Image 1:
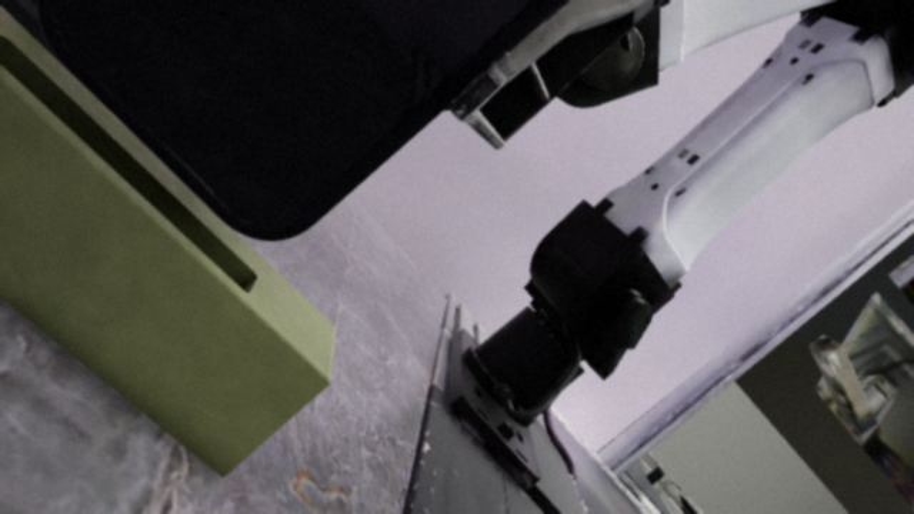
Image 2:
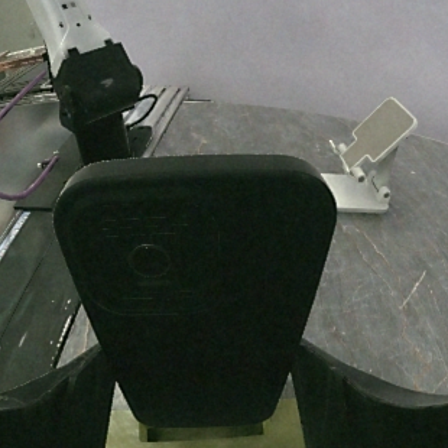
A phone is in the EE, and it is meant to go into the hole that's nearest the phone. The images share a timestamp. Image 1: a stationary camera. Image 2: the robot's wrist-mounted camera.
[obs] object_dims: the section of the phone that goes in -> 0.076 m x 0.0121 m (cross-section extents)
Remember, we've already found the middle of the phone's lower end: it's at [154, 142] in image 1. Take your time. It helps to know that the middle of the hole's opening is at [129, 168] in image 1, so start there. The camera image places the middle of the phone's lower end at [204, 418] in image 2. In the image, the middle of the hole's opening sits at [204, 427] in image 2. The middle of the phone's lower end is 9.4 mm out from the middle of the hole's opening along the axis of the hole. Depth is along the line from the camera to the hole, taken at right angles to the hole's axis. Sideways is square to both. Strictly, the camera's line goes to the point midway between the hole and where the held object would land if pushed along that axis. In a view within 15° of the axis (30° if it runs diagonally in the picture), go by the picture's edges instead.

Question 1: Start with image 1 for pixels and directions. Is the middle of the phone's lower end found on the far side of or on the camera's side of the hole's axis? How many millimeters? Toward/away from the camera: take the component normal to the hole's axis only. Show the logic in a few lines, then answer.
Image 1: lower end at [154, 142], hole at [129, 168]
Image 2: lower end at [204, 418], hole at [204, 427]
Let g be the gap along the axis, d the offset away from image 1's camera, and s the offset downward in image 1
s ≈ -0.4 mm
In image 1 it looks 8.1 mm out along the axis: 0.95 g + 0.32 d = 8.1
In image 2 it looks 4.9 mm out along the axis: 0.23 g - 0.96 d - 0.14 s = 4.9
Solving: g = 9.5 mm, d = -2.8 mm
Final answer: 2.8 mm to the camera's side
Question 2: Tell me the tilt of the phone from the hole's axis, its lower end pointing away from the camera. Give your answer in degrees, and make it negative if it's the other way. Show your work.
If it were straight, the phone would be seen about 74° from end-on
It's seen about 67° from end-on
Its tail end leans 74 - 67 = 7° towards the camera, so its lower end points away from the camera
Final answer: 7
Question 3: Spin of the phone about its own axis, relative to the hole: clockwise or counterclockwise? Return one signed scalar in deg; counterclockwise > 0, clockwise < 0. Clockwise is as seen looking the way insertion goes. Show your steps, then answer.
Across its lower end, its midline runs from [52, 42] to [246, 234]
Matched to the hole, that would run from [50, 42] to [247, 232]
So it's rolled about 2° clockwise
Final answer: -2
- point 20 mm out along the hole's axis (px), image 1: [190, 111]
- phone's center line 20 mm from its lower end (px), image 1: [213, 84]
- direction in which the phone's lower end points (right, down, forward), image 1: [-0.76, 0.62, 0.20]
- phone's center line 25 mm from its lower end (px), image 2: [203, 400]
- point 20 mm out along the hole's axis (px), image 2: [204, 418]
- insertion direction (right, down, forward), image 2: [0.02, 0.59, 0.81]
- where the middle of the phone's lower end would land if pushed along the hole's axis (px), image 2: [204, 422]
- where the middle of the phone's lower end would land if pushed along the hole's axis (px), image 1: [125, 169]
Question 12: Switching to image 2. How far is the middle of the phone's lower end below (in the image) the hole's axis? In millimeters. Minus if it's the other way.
-2.8
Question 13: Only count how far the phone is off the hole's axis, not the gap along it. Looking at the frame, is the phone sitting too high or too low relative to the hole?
Too high
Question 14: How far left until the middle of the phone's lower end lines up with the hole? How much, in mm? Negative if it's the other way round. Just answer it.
-0.2
